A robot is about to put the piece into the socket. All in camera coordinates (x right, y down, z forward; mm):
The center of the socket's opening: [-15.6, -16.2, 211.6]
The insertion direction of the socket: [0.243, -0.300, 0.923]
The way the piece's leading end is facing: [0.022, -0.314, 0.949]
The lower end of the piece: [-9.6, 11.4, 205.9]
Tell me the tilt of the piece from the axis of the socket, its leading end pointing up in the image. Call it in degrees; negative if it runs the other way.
0

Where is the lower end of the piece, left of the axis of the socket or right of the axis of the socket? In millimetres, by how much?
9.2 mm right

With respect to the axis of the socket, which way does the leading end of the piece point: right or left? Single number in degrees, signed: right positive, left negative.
-13

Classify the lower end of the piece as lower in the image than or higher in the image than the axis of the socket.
lower
